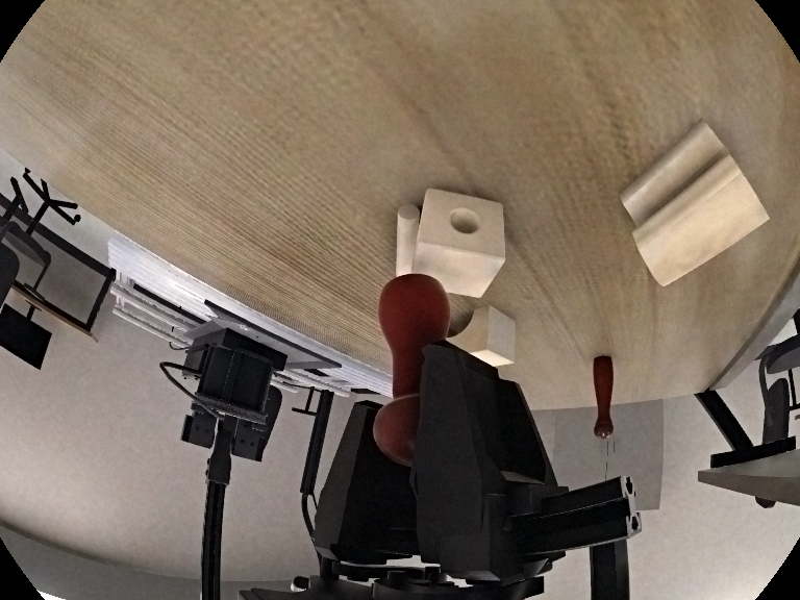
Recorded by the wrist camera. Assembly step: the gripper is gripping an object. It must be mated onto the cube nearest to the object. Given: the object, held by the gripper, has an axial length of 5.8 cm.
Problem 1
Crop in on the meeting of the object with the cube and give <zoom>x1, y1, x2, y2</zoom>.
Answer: <zoom>280, 200, 560, 480</zoom>
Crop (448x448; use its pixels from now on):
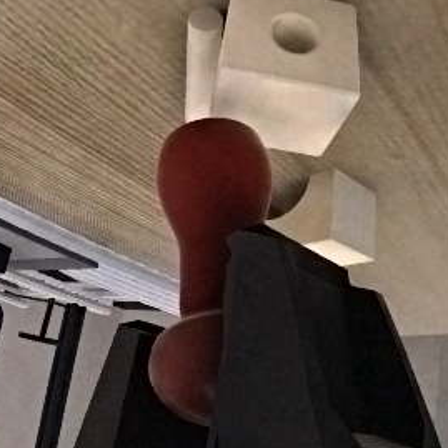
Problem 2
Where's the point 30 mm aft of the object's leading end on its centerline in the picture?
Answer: (222, 275)
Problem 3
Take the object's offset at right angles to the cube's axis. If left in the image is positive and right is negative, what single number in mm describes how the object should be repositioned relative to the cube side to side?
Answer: -13.5 mm
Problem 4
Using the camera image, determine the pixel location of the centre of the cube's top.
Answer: (276, 120)
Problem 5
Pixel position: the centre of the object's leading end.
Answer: (211, 151)
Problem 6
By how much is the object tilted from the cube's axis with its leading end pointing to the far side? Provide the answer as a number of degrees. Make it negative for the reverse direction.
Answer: 12
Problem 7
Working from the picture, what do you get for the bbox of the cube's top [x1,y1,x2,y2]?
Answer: [205, 71, 360, 160]
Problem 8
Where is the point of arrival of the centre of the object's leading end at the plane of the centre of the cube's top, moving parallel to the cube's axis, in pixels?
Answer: (218, 112)
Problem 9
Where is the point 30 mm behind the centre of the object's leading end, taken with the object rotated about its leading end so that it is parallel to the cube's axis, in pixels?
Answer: (189, 284)
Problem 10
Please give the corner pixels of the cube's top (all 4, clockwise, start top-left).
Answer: (220, 71), (360, 100), (320, 160), (205, 138)
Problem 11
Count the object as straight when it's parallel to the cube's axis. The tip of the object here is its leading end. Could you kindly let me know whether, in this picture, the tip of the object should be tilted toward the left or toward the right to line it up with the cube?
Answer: The tip should be tilted toward the right.
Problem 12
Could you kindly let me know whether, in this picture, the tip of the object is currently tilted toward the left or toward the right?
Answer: The tip is tilted toward the left.
